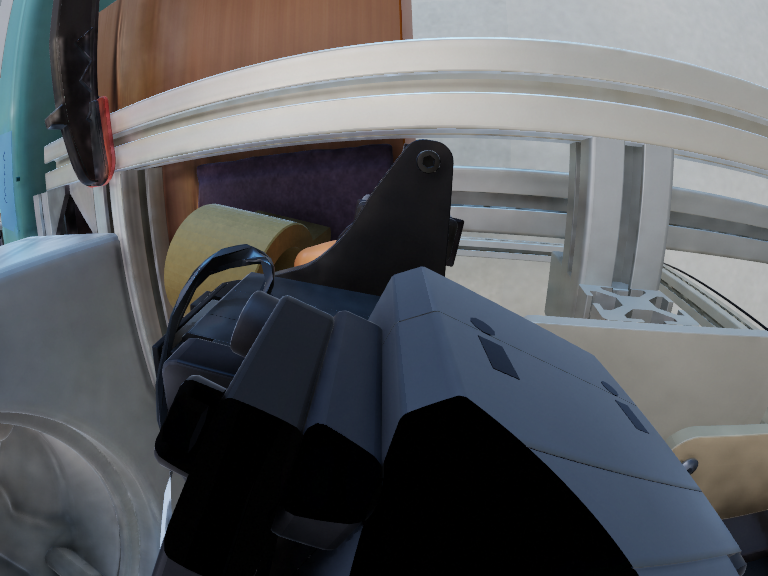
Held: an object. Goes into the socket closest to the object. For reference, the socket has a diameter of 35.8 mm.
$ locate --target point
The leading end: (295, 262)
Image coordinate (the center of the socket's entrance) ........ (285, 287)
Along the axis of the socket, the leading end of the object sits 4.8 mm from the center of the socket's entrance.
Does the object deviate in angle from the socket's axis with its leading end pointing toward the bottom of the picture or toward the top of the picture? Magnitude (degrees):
6° down
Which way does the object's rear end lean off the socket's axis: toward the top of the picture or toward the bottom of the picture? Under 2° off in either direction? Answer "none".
up
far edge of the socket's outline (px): (301, 291)
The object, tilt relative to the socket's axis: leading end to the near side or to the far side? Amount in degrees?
5° to the near side
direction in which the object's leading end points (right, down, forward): [-0.98, -0.17, 0.09]
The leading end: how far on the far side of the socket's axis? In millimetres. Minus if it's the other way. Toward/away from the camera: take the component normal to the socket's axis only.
-8
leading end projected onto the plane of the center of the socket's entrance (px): (285, 259)
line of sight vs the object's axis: 71°
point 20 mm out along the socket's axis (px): (328, 301)
